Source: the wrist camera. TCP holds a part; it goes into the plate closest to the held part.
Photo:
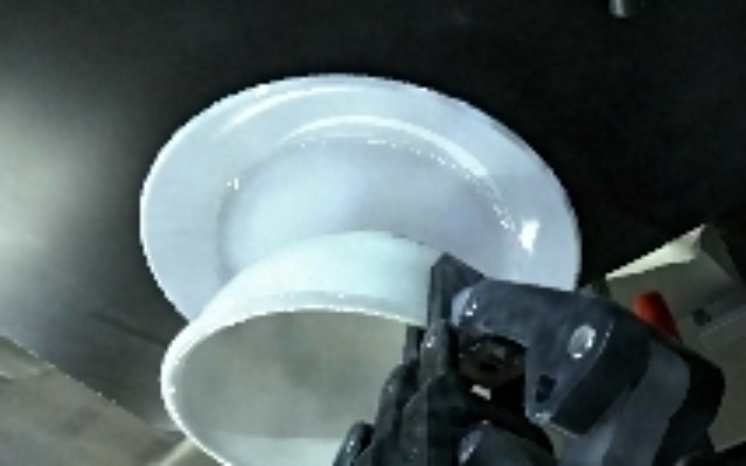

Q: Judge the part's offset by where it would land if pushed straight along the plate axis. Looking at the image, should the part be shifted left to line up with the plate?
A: Yes
